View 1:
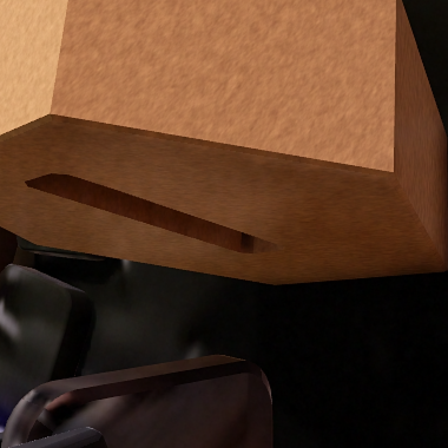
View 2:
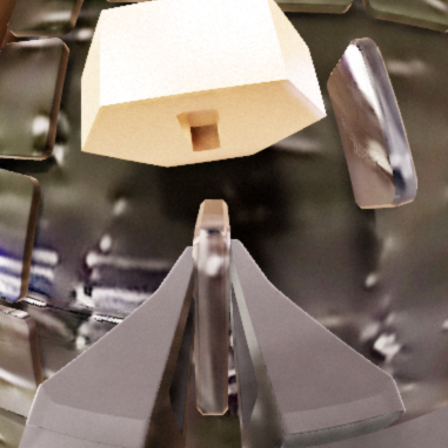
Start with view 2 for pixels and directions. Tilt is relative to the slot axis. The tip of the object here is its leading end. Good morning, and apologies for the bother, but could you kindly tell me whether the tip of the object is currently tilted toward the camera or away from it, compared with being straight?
Toward
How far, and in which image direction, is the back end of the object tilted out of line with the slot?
8° to the left
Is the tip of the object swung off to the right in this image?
Yes.
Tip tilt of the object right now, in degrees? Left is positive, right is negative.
-8°
